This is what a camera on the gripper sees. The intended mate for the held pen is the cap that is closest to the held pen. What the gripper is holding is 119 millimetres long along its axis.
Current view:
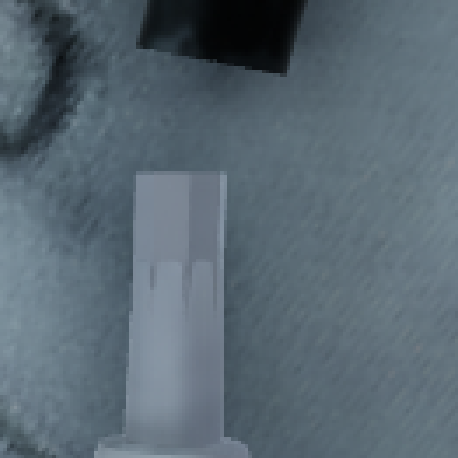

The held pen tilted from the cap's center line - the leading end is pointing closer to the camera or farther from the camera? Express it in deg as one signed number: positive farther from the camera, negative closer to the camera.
+5
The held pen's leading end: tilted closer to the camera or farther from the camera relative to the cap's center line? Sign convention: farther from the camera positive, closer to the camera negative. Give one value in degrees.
+5
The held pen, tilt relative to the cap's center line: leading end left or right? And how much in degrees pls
12° left
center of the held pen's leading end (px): [181, 173]
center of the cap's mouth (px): [210, 61]
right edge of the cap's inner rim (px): [261, 71]
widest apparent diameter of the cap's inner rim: 103 px
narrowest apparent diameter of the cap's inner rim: 1 px
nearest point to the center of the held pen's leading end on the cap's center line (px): [183, 171]
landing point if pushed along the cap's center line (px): [208, 61]
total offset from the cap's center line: 3.5 mm
